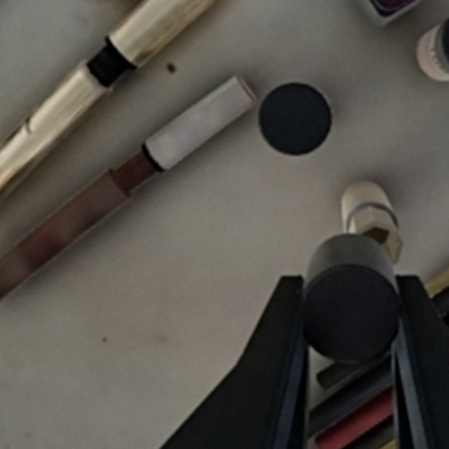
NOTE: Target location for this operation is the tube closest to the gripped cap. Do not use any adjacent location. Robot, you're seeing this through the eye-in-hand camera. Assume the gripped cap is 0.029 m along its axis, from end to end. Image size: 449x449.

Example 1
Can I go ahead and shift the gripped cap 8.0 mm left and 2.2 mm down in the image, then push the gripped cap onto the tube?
No. That move goes the wrong way. Move the gripped cap 8.0 mm right and 2.2 mm down in the image. Then guide it straight on.
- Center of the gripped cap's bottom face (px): (350, 274)
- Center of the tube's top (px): (376, 247)
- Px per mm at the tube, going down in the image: 3.7
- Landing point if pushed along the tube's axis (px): (347, 238)
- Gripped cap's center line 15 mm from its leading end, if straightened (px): (351, 293)
